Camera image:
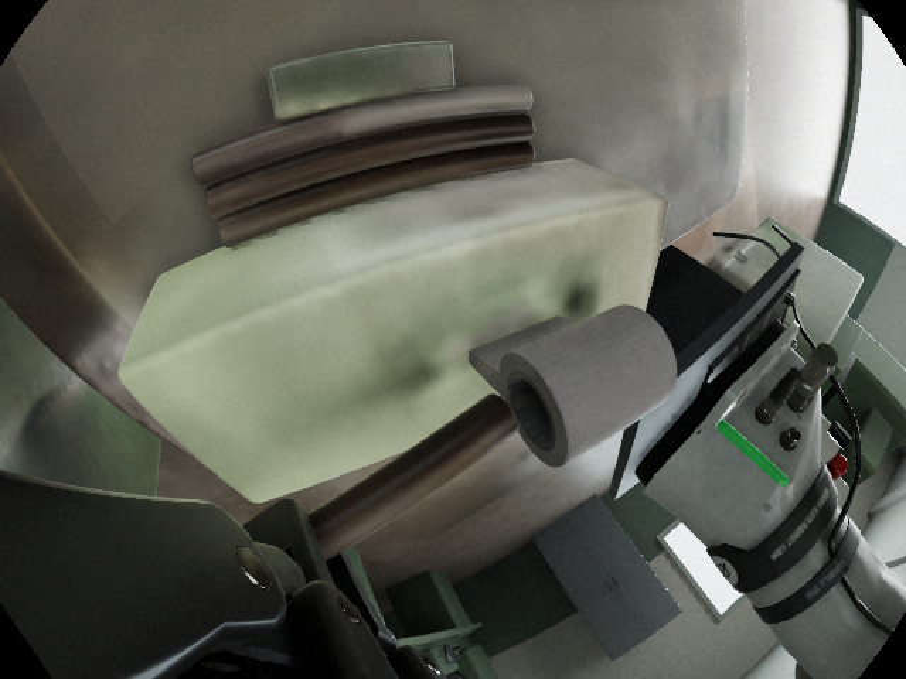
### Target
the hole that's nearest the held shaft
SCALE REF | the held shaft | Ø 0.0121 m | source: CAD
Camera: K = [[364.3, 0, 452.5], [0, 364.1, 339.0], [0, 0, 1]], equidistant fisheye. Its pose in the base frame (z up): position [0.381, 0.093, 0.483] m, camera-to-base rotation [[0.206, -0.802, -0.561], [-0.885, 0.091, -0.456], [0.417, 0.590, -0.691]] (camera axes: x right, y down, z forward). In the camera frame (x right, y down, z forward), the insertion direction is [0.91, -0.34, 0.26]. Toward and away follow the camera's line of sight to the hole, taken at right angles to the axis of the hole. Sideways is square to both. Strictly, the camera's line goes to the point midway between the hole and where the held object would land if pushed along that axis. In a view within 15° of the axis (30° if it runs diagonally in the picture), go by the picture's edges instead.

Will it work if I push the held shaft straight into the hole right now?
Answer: No. Tilt the held shaft's tail end 12 deg toward the top of the picture, pivoting on its leading end. Shift the held shaft 2.8 mm toward the bottom of the picture and 7.4 mm to the near side. Then guide it straight in.

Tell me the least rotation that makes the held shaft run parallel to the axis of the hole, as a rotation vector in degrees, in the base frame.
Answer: [-10, -3, -6]

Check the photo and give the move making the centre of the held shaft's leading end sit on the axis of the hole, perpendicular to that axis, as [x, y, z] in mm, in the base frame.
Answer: [4.7, 1.5, 6.2]

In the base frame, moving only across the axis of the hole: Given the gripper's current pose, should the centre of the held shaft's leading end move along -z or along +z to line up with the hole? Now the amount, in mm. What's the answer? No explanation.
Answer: +z, 6.2 mm

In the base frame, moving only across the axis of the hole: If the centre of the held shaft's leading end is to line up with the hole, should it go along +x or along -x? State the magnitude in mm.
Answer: +x, 4.7 mm
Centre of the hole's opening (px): (530, 411)
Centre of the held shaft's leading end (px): (505, 410)
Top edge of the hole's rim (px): (514, 377)
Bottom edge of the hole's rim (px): (545, 445)
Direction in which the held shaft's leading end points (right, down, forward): [0.80, -0.51, 0.30]
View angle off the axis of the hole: 68 deg
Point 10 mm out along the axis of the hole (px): (493, 428)
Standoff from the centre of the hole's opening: 3.2 mm
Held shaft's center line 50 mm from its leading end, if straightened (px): (318, 486)
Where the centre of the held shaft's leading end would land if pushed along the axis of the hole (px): (515, 405)
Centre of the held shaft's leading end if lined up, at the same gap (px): (518, 417)
